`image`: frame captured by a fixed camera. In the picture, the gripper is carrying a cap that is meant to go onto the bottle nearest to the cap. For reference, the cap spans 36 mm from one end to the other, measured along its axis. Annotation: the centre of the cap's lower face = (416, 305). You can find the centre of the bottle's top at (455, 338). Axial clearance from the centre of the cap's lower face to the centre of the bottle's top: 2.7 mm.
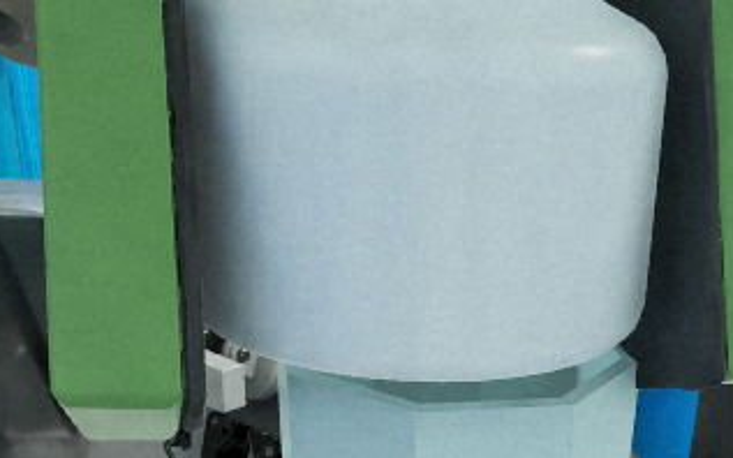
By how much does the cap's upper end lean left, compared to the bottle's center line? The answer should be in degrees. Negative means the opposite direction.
-1

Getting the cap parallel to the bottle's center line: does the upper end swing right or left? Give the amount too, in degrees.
1° left

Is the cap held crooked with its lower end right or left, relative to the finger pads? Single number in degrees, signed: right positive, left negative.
0

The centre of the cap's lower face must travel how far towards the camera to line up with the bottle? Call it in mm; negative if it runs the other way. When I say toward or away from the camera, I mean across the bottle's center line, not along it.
-0.6
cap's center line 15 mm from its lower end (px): (421, 99)
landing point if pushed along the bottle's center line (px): (416, 339)
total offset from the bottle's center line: 3.2 mm
